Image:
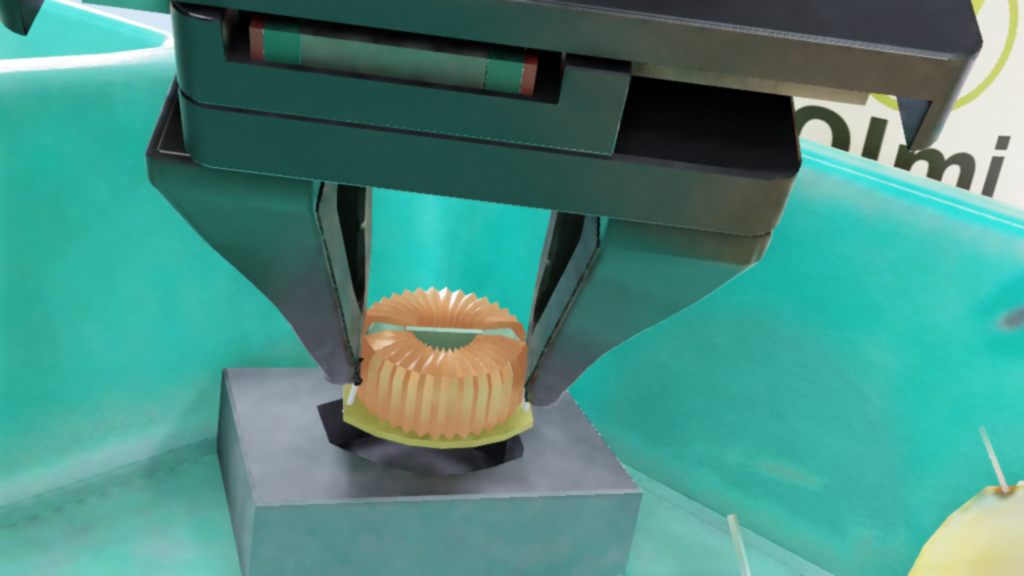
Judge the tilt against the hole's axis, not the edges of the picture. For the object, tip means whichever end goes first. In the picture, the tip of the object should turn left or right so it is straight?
left
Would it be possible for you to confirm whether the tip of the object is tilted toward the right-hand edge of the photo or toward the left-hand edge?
It is tilted toward the right-hand edge.
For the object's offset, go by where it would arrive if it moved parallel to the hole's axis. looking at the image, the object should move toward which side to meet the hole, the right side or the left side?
the left side
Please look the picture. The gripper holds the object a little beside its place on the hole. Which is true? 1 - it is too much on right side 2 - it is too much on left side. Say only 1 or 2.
1
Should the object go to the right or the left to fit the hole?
It should go to the left.
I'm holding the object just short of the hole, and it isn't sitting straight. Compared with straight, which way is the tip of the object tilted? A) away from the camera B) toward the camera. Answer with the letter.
A
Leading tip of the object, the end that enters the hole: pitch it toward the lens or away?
Toward the lens
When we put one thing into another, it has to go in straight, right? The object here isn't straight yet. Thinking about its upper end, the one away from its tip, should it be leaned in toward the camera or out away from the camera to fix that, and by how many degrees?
Out away from the camera, 9.0 degrees.
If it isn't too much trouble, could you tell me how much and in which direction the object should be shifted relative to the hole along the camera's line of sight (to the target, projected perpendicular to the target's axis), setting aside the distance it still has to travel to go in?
2.2 mm toward the camera
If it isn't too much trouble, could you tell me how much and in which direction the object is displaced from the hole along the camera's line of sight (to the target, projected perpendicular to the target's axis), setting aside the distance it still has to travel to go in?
2.2 mm away from the camera
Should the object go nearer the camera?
Yes
